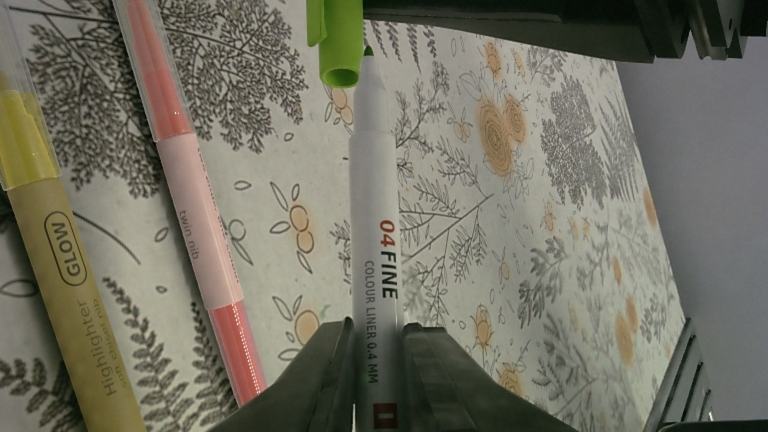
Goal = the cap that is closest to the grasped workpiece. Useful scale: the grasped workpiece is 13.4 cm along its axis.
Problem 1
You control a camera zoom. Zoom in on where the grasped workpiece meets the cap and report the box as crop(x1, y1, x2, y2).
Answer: crop(260, 0, 480, 220)
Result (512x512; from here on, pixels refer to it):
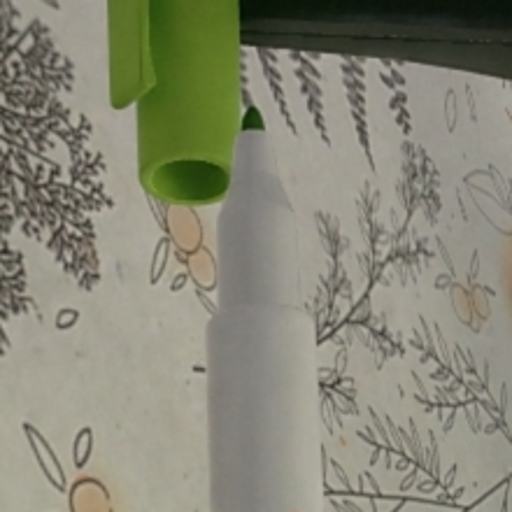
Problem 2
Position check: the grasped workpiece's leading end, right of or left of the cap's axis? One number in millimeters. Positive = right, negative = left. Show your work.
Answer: Leading end at [252, 105], cap at [190, 180]
Gap along the axis ≈ 2.0 mm
Pushed straight in, it lands at [251, 88]
Its miss has a component of 63.3 px right
Scale that way ≈ 9.79 px/mm
Offset = 63.3 / 9.79 = 6.5 mm
Final answer: 6.5
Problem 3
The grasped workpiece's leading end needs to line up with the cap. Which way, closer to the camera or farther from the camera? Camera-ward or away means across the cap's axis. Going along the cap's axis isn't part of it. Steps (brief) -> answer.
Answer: Leading end at [252, 105], cap at [190, 180]
Gap along the axis ≈ 2.0 mm
Pushed straight in, it lands at [251, 88]
Its miss has a component of 90.8 px closer to the camera
Scale that way ≈ 5.21 px/mm
Offset = 90.8 / 5.21 = 17.4 mm
Final answer: farther
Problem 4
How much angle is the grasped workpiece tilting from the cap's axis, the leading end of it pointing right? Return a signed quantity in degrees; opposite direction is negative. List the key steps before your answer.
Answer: Leading end at [252, 105]
30 mm back along its center line: [262, 390]
If it were straight, that would be at [261, 389]
The difference has a component of 1.3 px right
At about 10.91 px/mm, that's 1.3 / 10.91 = 0.1 mm
Its tail end leans asin(0.1 / 30) = 0° that way
Final answer: 0
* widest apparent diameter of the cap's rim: 78 px
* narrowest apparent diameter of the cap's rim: 40 px
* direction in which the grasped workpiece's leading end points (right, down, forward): [-0.04, -0.94, 0.33]
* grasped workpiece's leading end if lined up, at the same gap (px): [190, 196]
